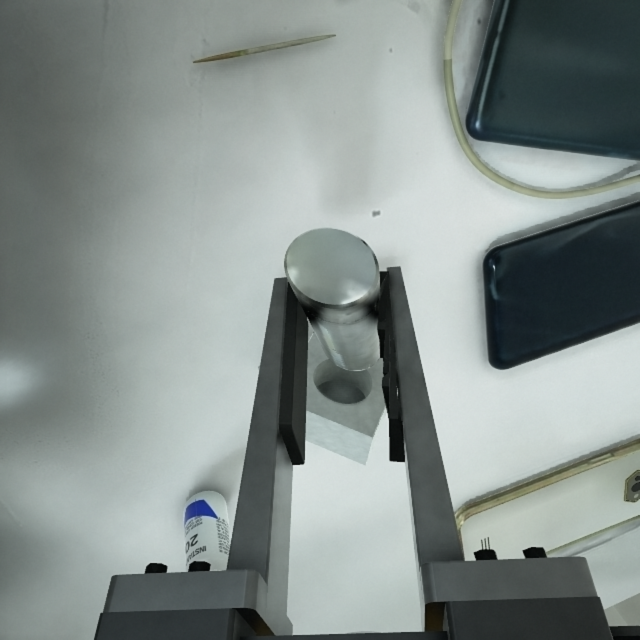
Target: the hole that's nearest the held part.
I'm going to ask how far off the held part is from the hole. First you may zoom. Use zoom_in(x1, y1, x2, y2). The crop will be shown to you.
zoom_in(210, 180, 530, 500)
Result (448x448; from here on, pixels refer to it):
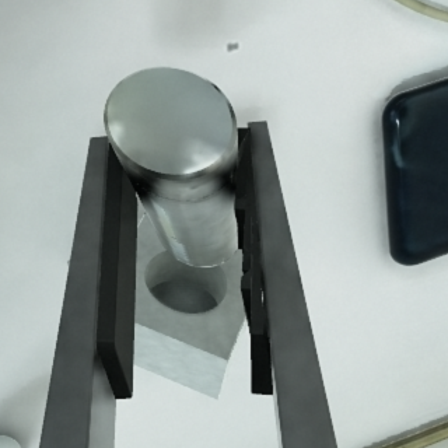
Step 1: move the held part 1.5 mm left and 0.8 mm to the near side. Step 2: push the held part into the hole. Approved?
No. Swing the held part's rear end 4.9° right and 21.6° to the far side, pivoting on its leading end. Then make that move, and slide it straight in.
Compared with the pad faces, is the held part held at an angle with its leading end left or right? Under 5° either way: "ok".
ok
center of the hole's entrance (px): (185, 280)
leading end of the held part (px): (198, 231)
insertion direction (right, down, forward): [-0.05, 0.62, 0.79]
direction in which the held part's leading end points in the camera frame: [0.10, 0.30, 0.95]
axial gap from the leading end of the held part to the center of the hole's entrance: 23.7 mm
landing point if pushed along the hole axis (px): (191, 278)
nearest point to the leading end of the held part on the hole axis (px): (192, 233)
